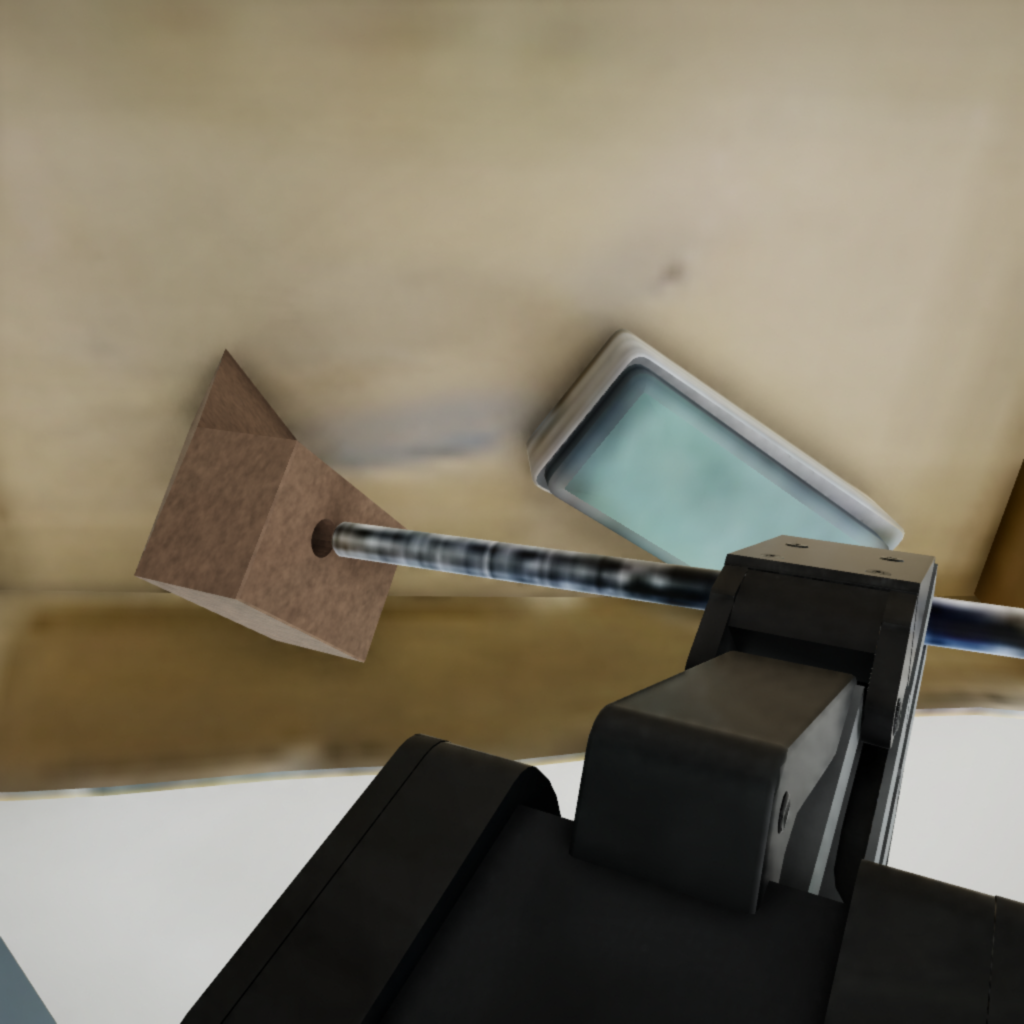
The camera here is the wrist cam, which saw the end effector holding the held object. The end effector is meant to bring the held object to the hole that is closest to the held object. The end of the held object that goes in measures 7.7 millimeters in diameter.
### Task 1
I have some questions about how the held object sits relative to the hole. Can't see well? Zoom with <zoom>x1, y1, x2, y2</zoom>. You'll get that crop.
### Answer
<zoom>290, 450, 480, 640</zoom>
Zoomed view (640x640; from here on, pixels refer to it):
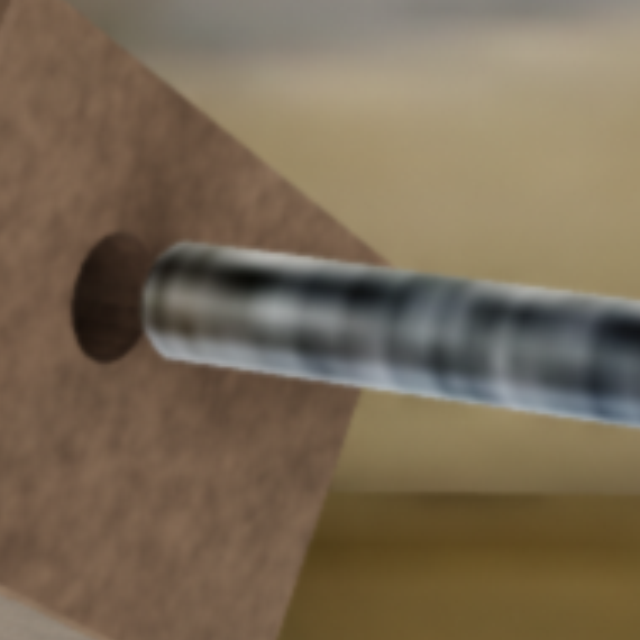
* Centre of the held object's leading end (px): (166, 298)
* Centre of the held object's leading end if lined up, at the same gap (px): (152, 304)
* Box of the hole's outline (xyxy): [72, 231, 154, 363]
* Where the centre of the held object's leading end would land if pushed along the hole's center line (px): (128, 291)

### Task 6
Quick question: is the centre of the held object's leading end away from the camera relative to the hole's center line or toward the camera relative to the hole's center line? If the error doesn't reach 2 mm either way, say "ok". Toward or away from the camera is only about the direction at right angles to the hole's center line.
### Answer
ok

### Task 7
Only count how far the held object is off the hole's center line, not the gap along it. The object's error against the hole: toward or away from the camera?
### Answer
Away

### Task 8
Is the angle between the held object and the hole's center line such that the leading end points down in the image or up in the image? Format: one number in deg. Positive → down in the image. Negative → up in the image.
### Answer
2
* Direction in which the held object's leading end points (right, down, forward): [-0.91, -0.10, 0.40]

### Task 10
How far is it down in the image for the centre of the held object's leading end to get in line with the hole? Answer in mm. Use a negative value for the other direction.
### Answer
0.6
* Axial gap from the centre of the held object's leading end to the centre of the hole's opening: 3.1 mm
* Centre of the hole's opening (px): (113, 297)
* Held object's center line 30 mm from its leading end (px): (570, 354)
